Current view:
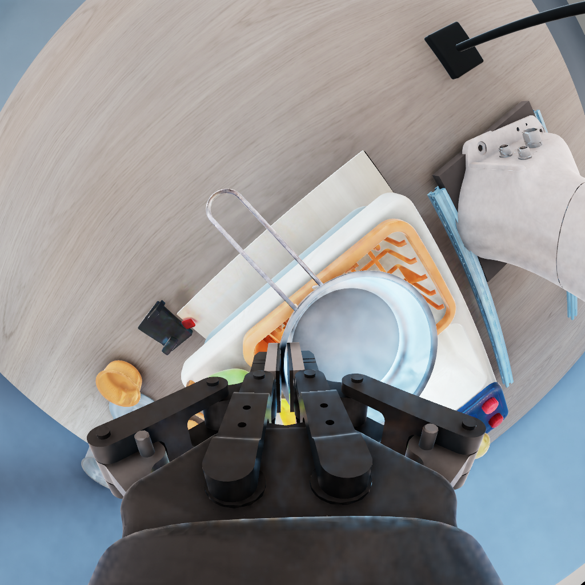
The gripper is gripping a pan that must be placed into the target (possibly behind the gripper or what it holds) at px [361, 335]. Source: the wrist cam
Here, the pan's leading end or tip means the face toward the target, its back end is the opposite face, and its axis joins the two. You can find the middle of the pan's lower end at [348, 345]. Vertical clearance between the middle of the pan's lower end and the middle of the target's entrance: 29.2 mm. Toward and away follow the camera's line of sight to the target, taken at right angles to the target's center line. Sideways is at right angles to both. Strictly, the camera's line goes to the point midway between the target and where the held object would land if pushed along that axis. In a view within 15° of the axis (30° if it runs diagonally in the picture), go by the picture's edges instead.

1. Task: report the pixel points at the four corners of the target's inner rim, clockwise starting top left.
[246, 352], [401, 224], [455, 317], [327, 413]
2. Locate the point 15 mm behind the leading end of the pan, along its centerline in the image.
[357, 352]
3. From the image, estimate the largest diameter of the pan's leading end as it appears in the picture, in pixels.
130
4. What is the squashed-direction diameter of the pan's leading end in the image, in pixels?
116
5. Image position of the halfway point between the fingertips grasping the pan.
[284, 364]
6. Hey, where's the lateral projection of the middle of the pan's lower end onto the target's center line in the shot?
[375, 357]
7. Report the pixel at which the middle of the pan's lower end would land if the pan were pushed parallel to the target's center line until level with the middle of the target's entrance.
[337, 323]
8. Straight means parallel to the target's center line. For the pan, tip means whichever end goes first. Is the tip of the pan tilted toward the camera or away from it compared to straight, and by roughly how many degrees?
Away from the camera, 15°
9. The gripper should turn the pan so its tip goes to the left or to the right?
So the tip goes to the right.
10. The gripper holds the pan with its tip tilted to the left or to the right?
The tip is tilted to the left.
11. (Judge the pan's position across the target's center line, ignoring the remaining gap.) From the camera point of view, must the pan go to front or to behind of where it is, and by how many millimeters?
To behind, 21 mm
